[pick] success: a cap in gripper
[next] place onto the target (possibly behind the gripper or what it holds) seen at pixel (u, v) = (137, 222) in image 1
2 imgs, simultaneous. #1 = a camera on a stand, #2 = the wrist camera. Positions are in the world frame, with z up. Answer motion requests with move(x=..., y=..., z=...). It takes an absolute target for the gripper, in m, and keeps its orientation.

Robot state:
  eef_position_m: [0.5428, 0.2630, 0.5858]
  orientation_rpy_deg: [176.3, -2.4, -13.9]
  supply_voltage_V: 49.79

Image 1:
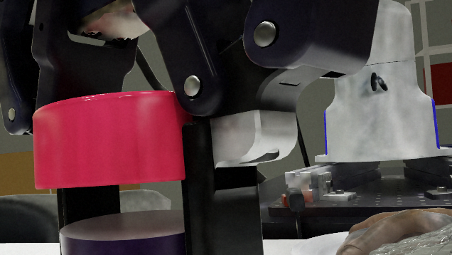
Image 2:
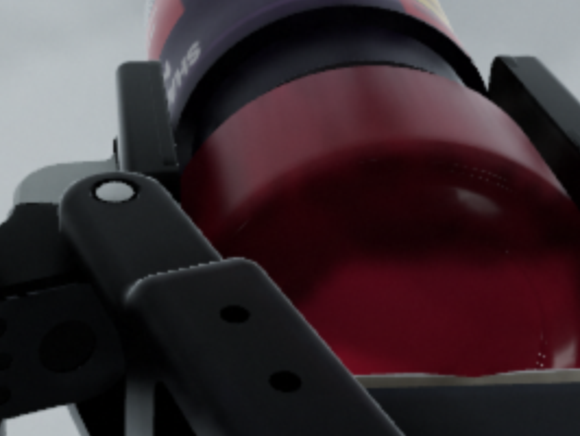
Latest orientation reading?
[176.3, -2.4, -13.9]
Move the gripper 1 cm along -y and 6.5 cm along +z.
move(x=0.5428, y=0.2530, z=0.6508)
